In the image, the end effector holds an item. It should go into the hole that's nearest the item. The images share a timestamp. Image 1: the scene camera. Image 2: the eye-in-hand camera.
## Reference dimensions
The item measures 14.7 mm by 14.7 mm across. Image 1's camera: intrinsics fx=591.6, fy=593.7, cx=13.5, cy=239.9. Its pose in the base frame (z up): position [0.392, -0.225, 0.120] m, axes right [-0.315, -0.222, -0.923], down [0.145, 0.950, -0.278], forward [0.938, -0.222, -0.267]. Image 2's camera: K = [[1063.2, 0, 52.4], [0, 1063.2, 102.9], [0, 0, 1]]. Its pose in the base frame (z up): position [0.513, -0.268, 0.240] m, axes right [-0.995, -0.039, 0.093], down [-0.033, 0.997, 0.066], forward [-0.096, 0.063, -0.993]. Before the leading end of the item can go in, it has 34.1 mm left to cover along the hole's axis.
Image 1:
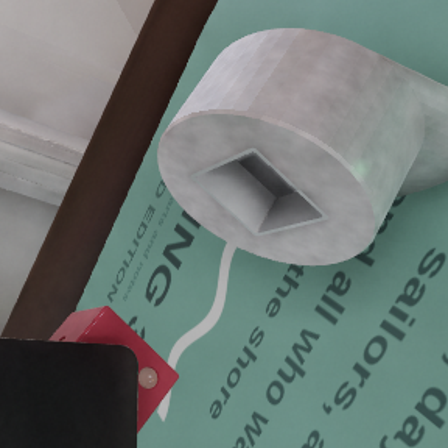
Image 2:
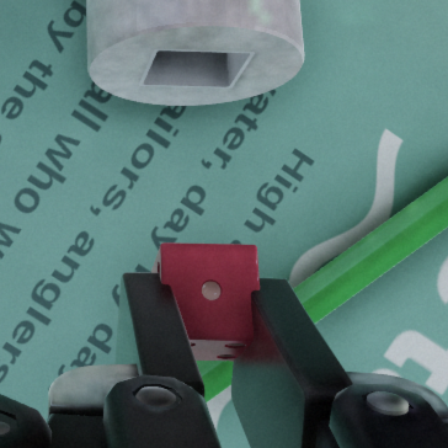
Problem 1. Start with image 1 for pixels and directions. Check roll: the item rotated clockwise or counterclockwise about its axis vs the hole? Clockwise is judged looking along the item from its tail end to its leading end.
Counterclockwise
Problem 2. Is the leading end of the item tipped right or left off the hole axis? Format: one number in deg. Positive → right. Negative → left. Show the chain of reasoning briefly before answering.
Leading end at x=123, y=341
10 mm back along its center line: x=82, y=391
If it were straight, that would be at x=87, y=396
The difference has a component of 6.7 px left
At about 7.0 px/mm, that's 6.7 / 7.0 = 1.0 mm
Its tail end leans asin(1.0 / 10) = 6° that way, so its leading end points right
=> 6
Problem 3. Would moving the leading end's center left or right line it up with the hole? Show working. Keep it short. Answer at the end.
Leading end at x=123, y=341, hole at x=254, y=195
Gap along the axis ≈ 34.1 mm
Pushed straight in, it lands at x=227, y=178
Its miss has a component of 32.8 px left
Scale that way ≈ 6.15 px/mm
Offset = 32.8 / 6.15 = 5.3 mm
=> Right
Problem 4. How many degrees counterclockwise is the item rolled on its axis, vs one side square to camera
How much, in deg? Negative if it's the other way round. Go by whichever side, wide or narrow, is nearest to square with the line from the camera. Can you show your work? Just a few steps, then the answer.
Across its leading end, its midline runs from x=88, y=307 to x=157, y=374
Square to the camera, that would run from x=85, y=310 to x=162, y=373
So it's rolled about 18° clockwise
=> -18
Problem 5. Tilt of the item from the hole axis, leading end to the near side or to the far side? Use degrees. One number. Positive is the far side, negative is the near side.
1
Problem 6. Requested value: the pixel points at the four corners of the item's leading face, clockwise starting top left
x=72, y=310, x=107, y=303, x=182, y=375, x=136, y=372
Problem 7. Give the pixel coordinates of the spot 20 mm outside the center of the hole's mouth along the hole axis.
x=198, y=288
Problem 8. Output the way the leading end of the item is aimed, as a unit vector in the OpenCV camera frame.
[0.65, -0.70, 0.30]
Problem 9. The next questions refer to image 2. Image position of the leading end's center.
x=201, y=257
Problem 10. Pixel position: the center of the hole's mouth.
x=194, y=69
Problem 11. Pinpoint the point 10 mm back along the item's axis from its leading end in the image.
x=204, y=319
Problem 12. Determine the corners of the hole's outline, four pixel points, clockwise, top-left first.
x=157, y=50, x=251, y=53, x=228, y=87, x=142, y=84
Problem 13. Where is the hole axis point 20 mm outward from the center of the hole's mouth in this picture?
x=200, y=180
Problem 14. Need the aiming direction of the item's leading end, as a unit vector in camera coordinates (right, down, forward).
[0.02, -0.90, 0.43]
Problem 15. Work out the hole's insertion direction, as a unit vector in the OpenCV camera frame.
[0.00, -0.94, 0.34]
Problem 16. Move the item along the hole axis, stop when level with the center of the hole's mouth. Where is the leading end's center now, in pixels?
x=191, y=58
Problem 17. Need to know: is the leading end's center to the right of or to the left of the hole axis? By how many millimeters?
0.4 mm left
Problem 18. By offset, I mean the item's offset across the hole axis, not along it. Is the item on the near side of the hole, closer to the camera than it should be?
Yes
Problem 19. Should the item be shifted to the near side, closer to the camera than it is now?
No
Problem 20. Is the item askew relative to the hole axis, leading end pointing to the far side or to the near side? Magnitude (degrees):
6° to the far side
